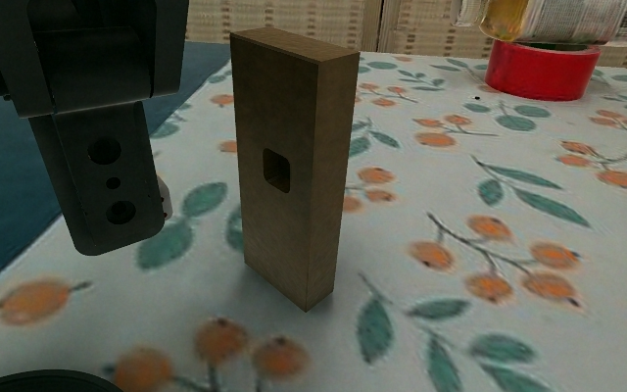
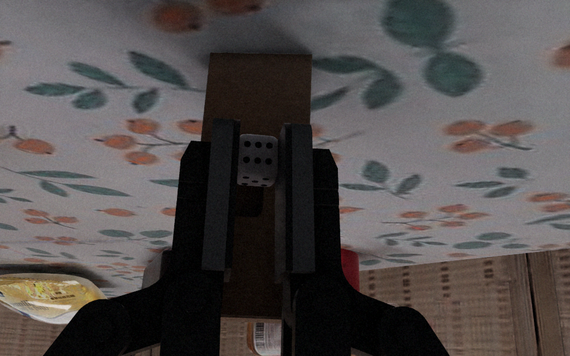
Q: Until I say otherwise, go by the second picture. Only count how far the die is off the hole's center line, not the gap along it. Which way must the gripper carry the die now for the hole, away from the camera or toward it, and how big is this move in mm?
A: Away from the camera, 5 mm.
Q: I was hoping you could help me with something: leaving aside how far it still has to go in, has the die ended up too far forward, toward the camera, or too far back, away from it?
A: forward
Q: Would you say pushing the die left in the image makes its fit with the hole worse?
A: No
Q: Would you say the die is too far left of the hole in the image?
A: No
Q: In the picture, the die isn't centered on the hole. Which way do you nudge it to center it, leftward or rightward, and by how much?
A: Leftward, 6 mm
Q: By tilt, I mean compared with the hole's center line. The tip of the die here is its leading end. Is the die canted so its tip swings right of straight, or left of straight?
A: Left
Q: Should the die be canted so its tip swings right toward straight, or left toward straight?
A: Right
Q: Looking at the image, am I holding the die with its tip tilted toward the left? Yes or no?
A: Yes
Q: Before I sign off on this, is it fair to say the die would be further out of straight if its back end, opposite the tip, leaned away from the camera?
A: No
